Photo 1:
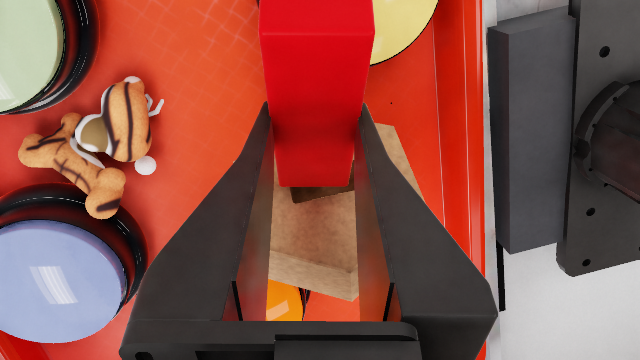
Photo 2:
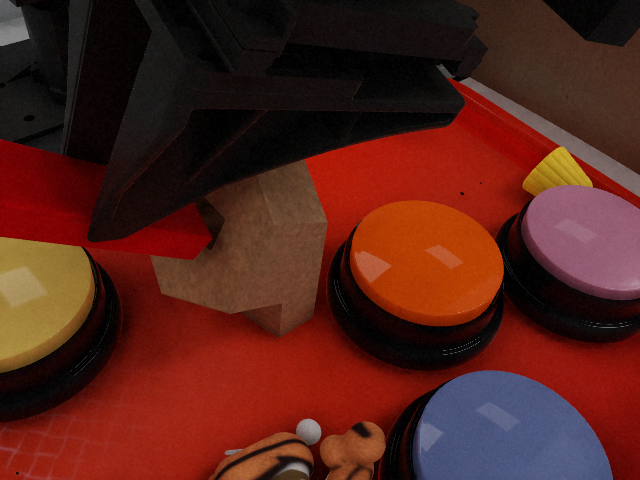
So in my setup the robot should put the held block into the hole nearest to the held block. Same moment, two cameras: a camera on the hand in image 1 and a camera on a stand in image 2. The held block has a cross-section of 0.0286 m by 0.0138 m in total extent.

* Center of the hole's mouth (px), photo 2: (196, 213)
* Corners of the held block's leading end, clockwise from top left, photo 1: (279, 158), (347, 157), (348, 187), (278, 188)
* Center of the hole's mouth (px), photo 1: (324, 181)
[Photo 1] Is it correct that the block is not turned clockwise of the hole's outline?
No
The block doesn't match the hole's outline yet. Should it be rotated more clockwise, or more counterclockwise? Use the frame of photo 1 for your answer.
It should be rotated more counterclockwise.
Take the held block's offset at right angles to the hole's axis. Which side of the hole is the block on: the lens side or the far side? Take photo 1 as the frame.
the far side
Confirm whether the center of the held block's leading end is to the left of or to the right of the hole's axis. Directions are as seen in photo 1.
Left
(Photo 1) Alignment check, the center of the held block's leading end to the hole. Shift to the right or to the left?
Right
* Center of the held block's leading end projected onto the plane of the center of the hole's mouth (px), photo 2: (200, 222)
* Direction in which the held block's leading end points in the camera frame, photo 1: [-0.02, 0.43, 0.90]
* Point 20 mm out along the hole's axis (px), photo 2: (155, 214)
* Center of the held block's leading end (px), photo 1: (313, 172)
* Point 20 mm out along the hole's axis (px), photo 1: (321, 152)
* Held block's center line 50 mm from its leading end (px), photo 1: (314, 103)
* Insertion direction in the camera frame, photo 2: [0.62, -0.06, 0.78]
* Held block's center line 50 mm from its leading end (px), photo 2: (74, 200)
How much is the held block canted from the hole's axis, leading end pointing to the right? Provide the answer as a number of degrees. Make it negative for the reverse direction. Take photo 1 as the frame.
-4
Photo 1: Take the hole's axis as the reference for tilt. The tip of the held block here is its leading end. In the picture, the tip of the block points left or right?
left
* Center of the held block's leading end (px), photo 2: (189, 222)
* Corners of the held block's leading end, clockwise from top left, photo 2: (186, 184), (215, 238), (193, 261), (166, 207)
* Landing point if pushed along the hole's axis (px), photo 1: (314, 180)
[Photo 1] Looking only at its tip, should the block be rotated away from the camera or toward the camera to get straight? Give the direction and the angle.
Toward the camera, 9°
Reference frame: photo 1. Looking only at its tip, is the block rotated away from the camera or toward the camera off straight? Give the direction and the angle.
Away from the camera, 9°
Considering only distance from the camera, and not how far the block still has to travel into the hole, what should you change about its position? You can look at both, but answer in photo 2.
Move it farther from the camera
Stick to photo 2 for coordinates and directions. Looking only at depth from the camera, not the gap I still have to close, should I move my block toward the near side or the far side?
Toward the far side.
